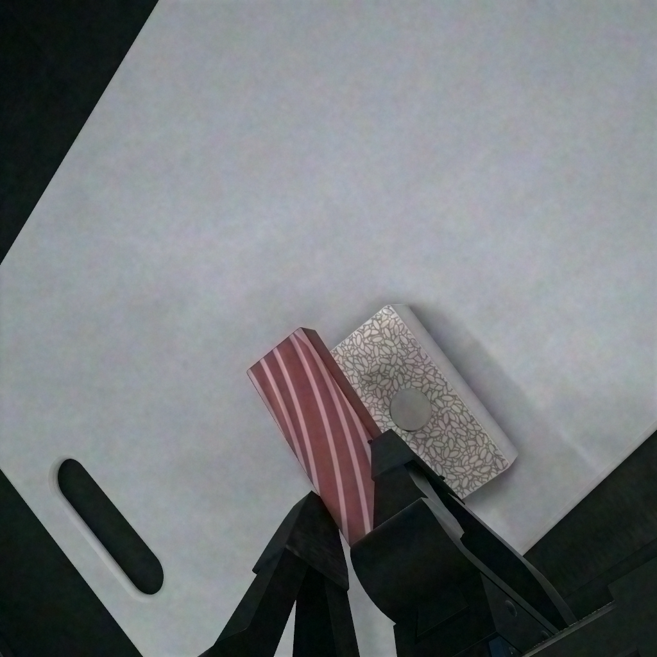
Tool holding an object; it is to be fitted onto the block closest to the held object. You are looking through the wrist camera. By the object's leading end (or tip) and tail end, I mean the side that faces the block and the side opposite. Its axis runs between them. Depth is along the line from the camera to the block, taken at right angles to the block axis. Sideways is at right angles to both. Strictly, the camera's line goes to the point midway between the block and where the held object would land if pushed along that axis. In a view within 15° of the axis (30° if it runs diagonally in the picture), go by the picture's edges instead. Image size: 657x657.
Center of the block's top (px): (409, 410)
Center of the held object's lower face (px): (348, 447)
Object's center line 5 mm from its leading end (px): (341, 448)
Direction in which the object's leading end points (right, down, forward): [0.45, 0.10, 0.89]
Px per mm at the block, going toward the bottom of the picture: 2.8
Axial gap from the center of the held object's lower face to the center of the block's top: 39.1 mm
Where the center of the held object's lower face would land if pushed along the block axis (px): (388, 426)
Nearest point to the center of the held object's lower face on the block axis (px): (372, 429)
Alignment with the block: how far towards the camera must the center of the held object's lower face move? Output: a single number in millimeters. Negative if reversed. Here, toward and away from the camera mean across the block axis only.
9.9
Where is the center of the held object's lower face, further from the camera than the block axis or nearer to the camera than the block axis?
Further
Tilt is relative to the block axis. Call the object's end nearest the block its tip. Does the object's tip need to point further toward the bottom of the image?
No
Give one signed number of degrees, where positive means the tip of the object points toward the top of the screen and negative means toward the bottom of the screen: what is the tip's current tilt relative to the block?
-9
